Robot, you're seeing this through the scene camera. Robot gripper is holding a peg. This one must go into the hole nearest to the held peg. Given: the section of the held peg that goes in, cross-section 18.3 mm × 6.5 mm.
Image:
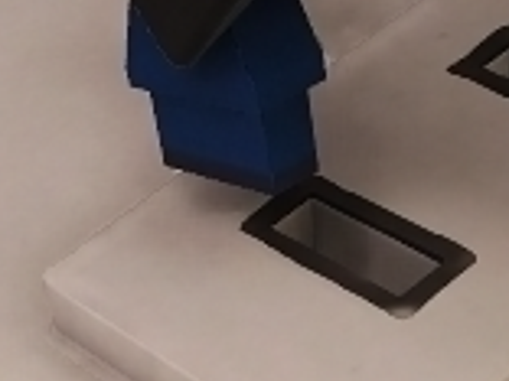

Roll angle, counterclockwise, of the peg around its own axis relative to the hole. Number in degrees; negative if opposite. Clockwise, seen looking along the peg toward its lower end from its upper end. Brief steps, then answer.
Across its lower end, its midline runs from (216, 180) to (261, 156)
Matched to the hole, that would run from (217, 180) to (260, 156)
So it's rolled about 2° clockwise
Answer: -2

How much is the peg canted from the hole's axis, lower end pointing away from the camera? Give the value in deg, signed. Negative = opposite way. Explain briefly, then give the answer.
If it were straight, the peg would be seen about 53° from end-on
It's seen about 68° from end-on
Its upper end leans 68 - 53 = 15° away from the camera, so its lower end points toward the camera
Answer: -15

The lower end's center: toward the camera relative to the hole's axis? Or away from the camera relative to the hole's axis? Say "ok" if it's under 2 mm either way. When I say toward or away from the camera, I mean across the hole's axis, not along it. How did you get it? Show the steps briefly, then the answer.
Lower end at (239, 168), hole at (353, 241)
Gap along the axis ≈ 7.4 mm
Pushed straight in, it lands at (244, 222)
Its miss has a component of 30.9 px away from the camera
Scale that way ≈ 5.92 px/mm
Offset = 30.9 / 5.92 = 5.2 mm
Answer: away

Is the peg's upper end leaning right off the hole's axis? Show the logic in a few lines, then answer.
Lower end at (239, 168)
10 mm back along its center line: (223, 78)
If it were straight, that would be at (230, 89)
The difference has a component of 7.2 px left
At about 9.73 px/mm, that's 7.2 / 9.73 = 0.7 mm
Its upper end leans asin(0.7 / 10) = 4° that way, so its lower end points right
Answer: no

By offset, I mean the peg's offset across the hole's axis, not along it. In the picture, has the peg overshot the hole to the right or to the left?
It has overshot to the left.
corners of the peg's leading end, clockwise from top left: (163, 165), (207, 142), (319, 171), (274, 196)
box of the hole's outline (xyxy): [265, 189, 447, 298]
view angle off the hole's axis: 50°
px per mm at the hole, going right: 9.4
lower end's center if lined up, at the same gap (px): (352, 186)
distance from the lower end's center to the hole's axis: 12.8 mm
